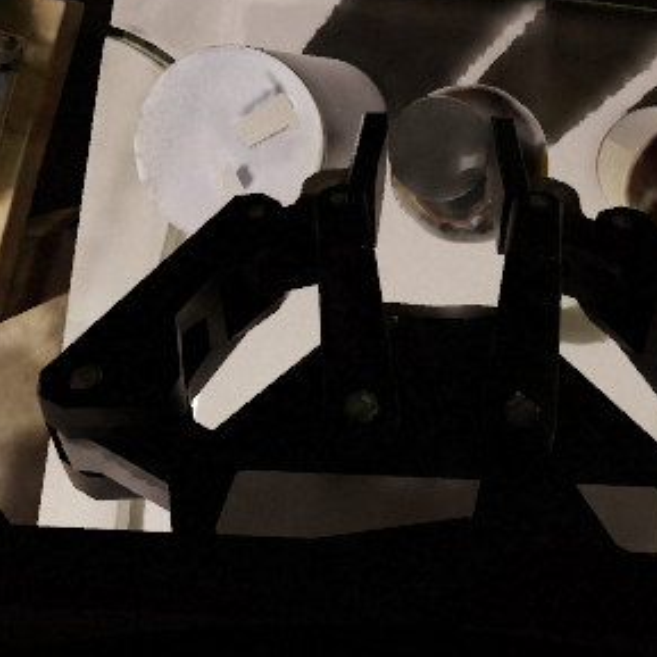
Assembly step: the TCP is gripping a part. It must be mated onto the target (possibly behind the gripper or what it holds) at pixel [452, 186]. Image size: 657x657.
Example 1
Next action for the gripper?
Tilt the part's back end 9° left, pivoting on its leading end. Shift the part 4 mm right and 14 mm toward the bottom of the picture. Then guide it straight on.
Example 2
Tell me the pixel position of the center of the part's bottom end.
(437, 143)
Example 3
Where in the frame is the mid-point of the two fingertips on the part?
(438, 138)
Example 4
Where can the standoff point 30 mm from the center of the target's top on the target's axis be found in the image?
(441, 202)
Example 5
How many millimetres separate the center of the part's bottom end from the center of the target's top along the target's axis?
Hard to tell from nearly end-on: probably 0 to 18 mm. A look from the side would settle it.
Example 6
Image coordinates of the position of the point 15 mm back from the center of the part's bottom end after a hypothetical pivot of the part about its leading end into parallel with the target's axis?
(431, 148)
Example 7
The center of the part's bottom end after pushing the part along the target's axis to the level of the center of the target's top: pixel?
(440, 142)
